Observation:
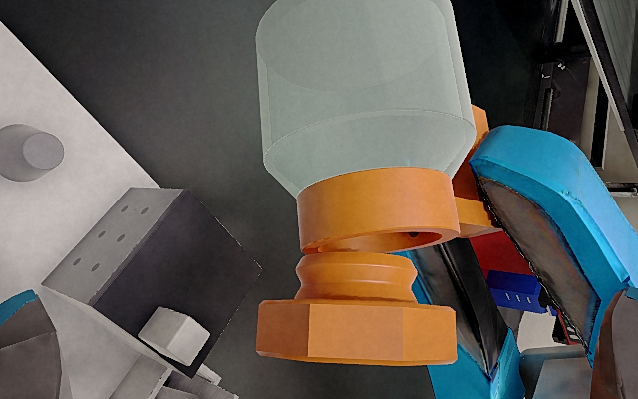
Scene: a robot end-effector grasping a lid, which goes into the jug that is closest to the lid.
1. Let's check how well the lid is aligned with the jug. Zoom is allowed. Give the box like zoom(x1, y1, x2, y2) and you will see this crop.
zoom(220, 89, 530, 399)
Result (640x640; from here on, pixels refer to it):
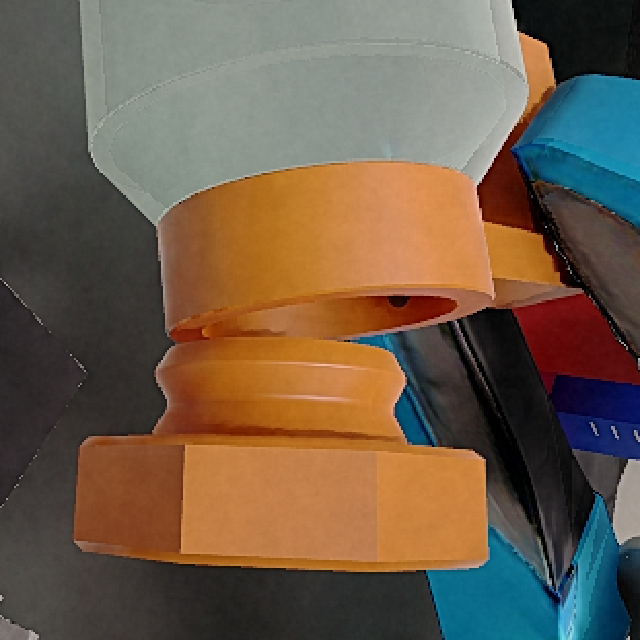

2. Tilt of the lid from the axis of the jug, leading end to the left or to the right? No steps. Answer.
Right

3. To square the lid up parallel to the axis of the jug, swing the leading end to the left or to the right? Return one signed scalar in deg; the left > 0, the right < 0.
7

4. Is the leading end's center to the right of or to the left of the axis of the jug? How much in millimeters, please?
Left, 6.3 mm

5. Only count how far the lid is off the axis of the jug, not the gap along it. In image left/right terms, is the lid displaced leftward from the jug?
Yes

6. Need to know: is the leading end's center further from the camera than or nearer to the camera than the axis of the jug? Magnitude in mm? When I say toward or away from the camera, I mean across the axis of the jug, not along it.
Nearer, 1.1 mm

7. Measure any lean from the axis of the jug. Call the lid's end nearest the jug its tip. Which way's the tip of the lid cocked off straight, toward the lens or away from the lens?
Away
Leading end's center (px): (279, 354)
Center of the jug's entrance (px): (327, 321)
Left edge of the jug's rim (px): (201, 335)
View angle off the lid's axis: 82 deg
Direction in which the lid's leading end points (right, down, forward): [0.04, -0.96, 0.27]
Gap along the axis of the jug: 3.6 mm
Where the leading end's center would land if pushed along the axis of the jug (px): (276, 325)
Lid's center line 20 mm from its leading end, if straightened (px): (298, 526)
